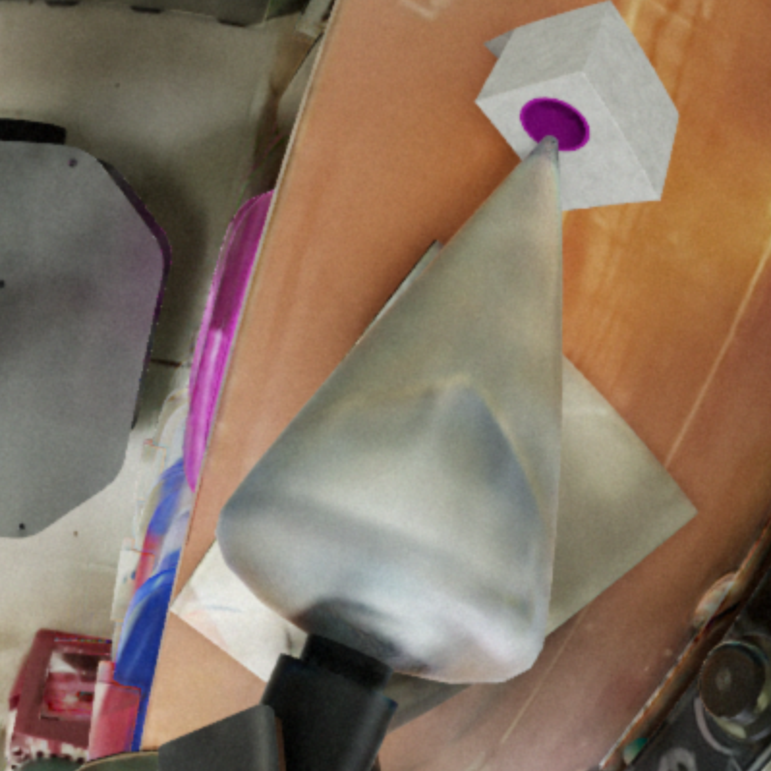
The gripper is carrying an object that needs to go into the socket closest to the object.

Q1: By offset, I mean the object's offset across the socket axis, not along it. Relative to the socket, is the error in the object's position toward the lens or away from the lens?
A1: Away from the lens
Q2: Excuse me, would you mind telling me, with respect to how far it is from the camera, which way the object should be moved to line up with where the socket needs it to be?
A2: Nearer the camera
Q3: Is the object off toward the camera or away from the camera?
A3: away from the camera
